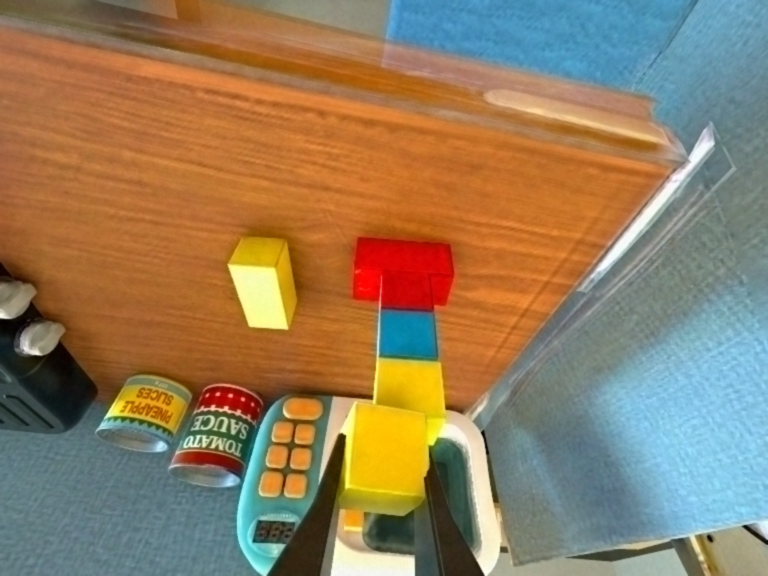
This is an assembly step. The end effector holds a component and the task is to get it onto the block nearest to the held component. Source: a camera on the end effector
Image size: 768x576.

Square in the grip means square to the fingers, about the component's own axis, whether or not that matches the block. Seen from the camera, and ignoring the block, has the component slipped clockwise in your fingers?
Yes
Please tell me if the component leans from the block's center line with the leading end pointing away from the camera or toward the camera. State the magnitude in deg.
toward, 1°
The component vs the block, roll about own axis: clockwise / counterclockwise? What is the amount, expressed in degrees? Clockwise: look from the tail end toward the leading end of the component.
clockwise, 12°
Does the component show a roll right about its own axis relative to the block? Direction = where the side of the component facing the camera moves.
yes
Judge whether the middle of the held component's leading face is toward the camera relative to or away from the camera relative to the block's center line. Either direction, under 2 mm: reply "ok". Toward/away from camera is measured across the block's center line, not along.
toward
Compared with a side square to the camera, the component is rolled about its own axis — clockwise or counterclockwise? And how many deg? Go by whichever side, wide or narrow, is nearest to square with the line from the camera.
clockwise, 15°
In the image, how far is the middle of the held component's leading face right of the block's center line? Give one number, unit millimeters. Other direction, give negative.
-10.6
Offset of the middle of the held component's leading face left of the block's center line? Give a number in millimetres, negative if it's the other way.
+10.6
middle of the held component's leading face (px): (381, 421)
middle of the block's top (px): (406, 431)
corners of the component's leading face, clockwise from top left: (355, 399), (428, 412), (403, 439), (340, 430)
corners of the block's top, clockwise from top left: (373, 414), (447, 419), (434, 446), (370, 442)
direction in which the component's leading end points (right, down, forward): [0.04, -0.71, 0.70]
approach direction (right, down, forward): [0.04, -0.71, 0.71]
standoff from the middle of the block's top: 3.3 mm
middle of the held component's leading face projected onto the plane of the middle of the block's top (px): (382, 413)
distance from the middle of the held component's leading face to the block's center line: 20.0 mm
